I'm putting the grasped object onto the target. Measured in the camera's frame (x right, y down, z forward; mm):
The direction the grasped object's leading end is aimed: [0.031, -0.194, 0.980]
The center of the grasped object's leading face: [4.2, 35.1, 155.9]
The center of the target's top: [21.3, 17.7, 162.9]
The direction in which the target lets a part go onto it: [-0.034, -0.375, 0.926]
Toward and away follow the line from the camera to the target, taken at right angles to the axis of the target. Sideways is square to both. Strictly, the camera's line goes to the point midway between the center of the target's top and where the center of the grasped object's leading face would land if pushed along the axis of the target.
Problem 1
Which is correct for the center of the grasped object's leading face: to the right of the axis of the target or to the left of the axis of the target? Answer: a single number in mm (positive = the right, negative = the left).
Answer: -19.9

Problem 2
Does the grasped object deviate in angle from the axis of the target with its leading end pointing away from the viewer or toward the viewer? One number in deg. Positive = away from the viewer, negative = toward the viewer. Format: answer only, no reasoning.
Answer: 11

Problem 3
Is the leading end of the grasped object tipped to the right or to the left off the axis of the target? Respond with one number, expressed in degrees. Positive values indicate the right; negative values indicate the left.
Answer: 1

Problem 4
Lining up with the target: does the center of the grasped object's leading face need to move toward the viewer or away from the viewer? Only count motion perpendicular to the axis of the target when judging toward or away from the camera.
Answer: toward
